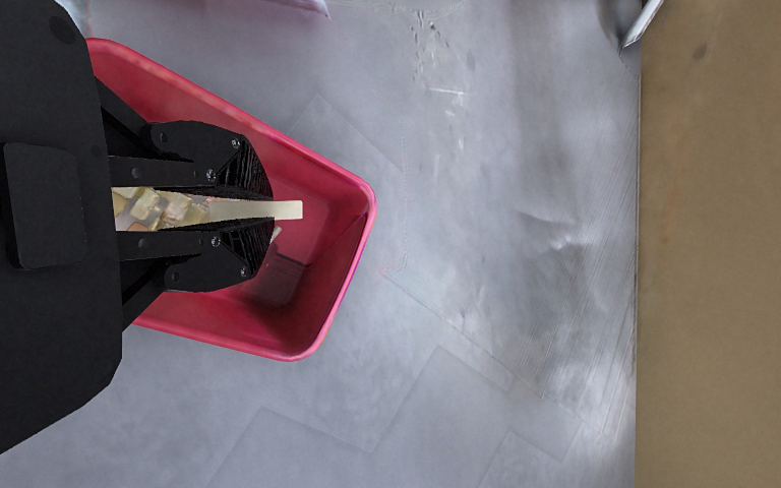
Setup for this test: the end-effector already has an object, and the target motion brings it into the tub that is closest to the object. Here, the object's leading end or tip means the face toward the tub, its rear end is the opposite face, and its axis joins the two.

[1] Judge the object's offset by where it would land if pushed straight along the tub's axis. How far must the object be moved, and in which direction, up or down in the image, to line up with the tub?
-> 8 mm down
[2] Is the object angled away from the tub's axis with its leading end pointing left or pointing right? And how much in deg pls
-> 1° left
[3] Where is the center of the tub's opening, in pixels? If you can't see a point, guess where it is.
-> [213, 224]
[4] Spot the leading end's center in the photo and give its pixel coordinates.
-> [258, 210]
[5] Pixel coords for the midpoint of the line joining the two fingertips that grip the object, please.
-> [266, 208]
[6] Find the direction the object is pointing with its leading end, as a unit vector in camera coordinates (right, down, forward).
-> [-0.42, -0.08, 0.91]
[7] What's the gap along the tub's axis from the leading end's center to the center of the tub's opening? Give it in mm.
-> Hard to tell when looking along the axis: about 0 to 6 mm. A side view would help.
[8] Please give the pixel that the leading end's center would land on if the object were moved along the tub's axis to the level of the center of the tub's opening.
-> [258, 210]
